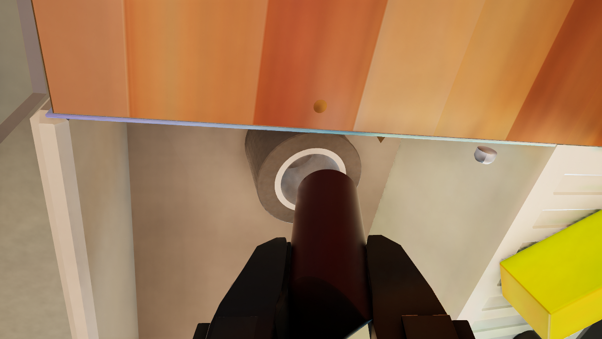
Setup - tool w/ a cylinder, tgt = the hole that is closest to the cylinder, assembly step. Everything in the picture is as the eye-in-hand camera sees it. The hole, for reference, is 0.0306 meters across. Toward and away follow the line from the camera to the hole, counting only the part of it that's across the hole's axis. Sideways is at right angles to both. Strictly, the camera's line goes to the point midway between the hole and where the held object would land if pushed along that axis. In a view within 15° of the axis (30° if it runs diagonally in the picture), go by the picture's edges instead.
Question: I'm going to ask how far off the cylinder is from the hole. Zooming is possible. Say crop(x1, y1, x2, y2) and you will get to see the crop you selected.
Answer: crop(260, 59, 540, 339)
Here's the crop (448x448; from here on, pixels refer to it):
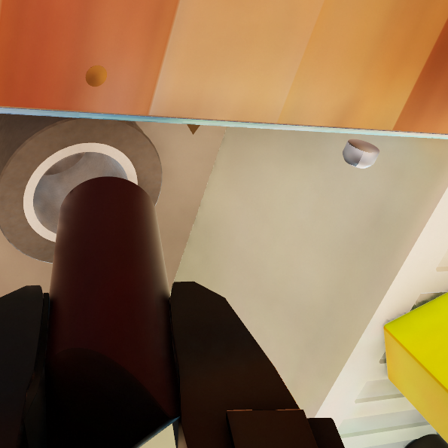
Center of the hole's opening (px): (81, 195)
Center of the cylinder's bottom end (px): (107, 218)
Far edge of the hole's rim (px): (100, 228)
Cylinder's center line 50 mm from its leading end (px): (110, 348)
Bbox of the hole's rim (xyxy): [33, 151, 128, 236]
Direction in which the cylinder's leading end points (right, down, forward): [0.05, -0.46, 0.89]
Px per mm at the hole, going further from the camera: 2.6
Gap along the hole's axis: 0.0185 m
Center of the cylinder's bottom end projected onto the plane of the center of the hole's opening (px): (87, 184)
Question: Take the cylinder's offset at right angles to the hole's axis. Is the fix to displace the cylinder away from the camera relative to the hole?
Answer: Yes
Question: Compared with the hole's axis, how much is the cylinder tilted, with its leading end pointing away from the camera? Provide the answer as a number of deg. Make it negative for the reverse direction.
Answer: +12
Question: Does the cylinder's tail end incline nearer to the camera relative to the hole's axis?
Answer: Yes
